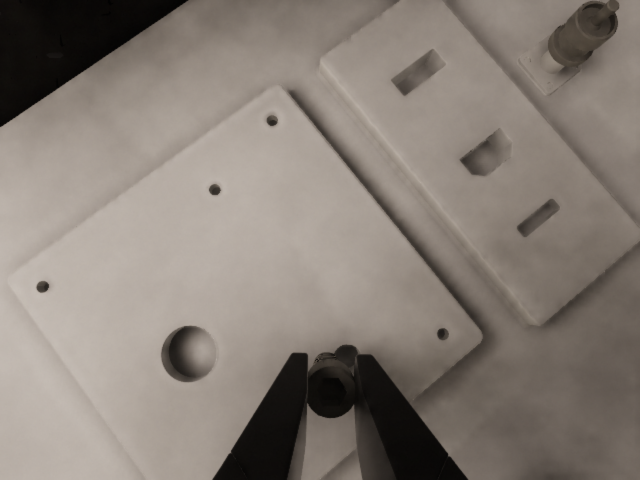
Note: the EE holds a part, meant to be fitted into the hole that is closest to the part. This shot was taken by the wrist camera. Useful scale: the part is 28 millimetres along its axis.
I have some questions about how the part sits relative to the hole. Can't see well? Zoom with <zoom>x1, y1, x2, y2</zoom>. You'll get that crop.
<zoom>270, 310, 390, 430</zoom>
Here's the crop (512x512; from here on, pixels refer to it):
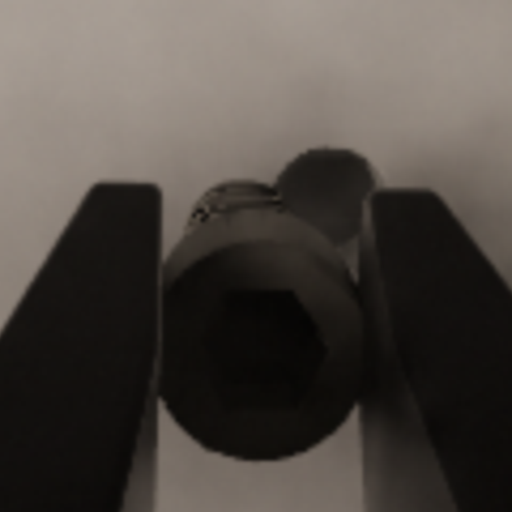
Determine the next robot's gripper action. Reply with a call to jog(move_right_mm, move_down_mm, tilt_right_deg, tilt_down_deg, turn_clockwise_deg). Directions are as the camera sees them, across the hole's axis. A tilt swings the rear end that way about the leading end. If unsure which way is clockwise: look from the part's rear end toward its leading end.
jog(6.9, -1.3, 0, -4, 0)
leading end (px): (240, 234)
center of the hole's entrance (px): (330, 209)
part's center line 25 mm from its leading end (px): (258, 334)
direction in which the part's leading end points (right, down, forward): [-0.03, 0.05, 1.00]
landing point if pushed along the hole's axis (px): (238, 227)
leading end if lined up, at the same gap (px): (334, 215)
